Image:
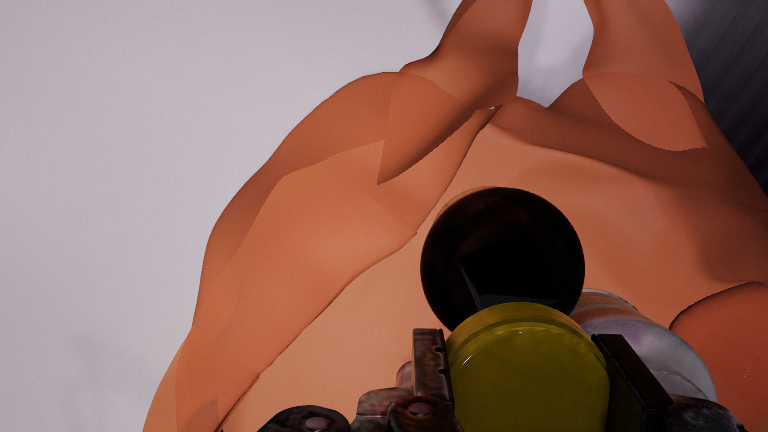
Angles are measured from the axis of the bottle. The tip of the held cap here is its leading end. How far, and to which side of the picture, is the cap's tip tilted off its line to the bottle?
5° to the left

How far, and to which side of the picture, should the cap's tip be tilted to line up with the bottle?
5° to the right

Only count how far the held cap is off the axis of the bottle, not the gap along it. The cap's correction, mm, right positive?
-0.6 mm

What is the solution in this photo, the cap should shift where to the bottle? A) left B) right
A

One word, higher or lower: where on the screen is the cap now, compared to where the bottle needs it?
lower

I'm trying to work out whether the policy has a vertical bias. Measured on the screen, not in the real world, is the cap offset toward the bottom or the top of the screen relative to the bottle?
Bottom

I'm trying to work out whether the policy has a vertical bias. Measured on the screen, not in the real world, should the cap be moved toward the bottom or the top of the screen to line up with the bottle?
Top

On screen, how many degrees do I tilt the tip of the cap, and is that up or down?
12°, down

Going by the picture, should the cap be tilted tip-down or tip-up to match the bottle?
tip-down

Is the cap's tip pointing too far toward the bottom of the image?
No
